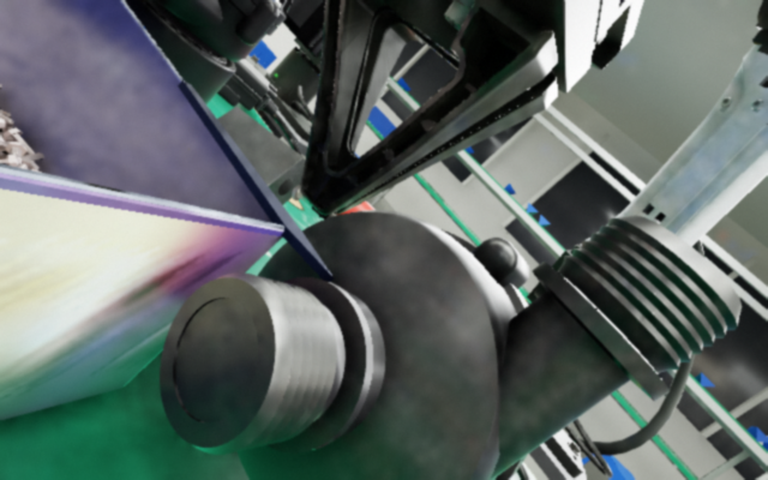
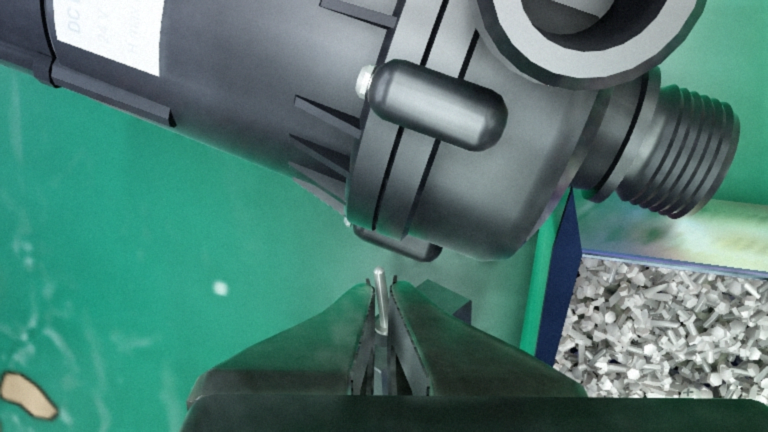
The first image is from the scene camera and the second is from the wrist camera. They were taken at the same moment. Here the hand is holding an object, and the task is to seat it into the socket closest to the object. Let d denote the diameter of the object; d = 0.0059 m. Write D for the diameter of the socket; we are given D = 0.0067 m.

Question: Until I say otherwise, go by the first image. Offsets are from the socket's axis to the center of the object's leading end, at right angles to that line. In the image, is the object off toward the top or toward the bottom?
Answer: Top

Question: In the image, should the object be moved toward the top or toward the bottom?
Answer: Bottom

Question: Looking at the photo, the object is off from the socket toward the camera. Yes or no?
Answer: Yes

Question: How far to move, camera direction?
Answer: 1.0 mm away from the camera.

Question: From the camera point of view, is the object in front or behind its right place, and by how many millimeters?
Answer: In front, 1.0 mm
